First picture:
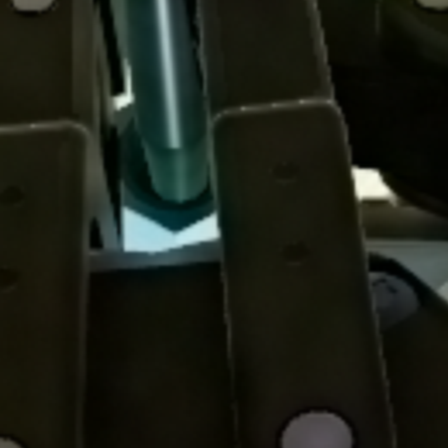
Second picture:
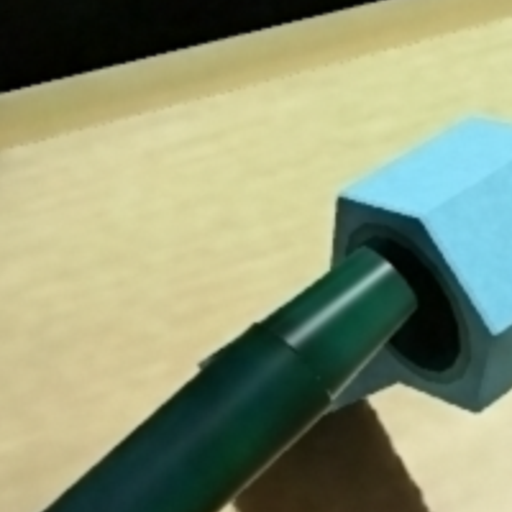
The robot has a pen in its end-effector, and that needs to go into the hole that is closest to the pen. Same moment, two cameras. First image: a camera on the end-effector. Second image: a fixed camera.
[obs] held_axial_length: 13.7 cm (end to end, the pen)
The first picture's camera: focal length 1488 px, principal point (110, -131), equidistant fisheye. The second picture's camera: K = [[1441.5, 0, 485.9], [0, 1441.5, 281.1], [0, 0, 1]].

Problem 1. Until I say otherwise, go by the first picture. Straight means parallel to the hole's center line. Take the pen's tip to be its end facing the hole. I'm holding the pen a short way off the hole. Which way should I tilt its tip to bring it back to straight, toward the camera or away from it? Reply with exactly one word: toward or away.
away
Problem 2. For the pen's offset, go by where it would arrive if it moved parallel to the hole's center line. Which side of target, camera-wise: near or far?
Near.
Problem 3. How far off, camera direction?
6 mm too close to the camera.
